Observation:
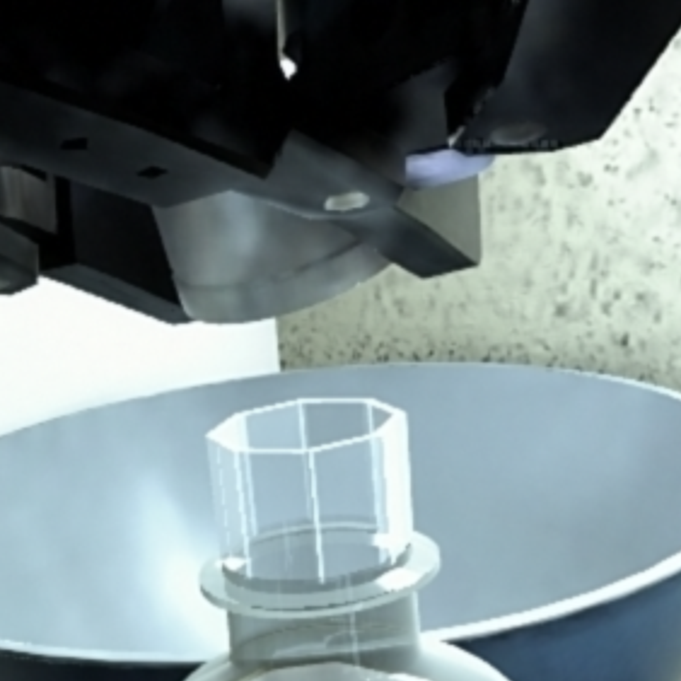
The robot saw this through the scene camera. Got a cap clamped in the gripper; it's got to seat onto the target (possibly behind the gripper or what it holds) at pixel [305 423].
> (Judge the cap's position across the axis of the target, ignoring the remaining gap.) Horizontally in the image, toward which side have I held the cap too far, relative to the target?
The right.
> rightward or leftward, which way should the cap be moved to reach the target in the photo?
leftward
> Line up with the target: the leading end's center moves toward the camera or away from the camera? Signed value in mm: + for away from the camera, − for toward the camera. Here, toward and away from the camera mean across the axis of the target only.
-1.9
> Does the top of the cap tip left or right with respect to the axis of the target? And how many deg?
Left, 12°
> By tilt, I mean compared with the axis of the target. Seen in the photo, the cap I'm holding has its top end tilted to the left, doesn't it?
Yes
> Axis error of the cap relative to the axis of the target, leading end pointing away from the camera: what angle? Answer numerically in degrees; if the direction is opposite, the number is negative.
12
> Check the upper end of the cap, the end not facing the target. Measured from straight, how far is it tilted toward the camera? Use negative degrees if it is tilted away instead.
12°
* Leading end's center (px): [299, 264]
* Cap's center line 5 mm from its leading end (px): [288, 228]
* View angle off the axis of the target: 75°
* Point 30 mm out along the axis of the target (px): [286, 188]
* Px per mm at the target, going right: 7.6
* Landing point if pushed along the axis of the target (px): [312, 418]
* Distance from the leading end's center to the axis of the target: 2.1 mm
